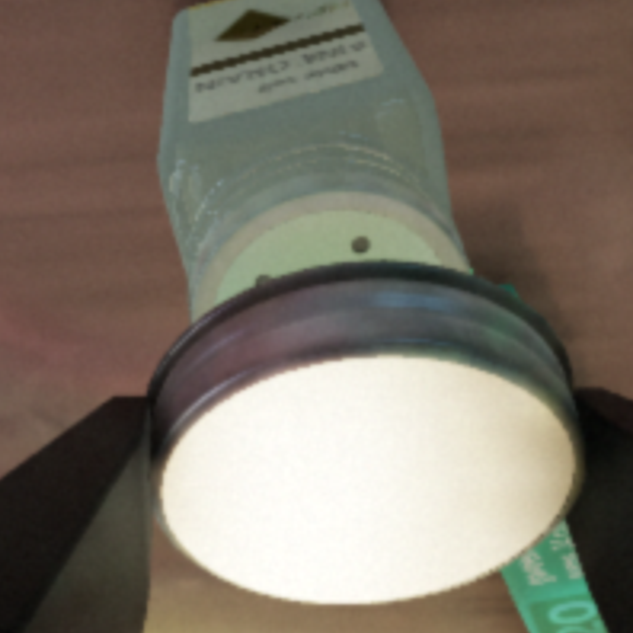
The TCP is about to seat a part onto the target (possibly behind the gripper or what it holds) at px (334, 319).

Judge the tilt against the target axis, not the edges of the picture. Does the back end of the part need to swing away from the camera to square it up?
No

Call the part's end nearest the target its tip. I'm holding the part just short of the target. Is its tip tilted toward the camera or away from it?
Toward the camera.

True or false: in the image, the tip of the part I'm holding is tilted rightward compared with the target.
True

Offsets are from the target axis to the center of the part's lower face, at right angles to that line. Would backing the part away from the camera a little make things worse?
No

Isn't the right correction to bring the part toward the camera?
No

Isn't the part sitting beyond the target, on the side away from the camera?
No
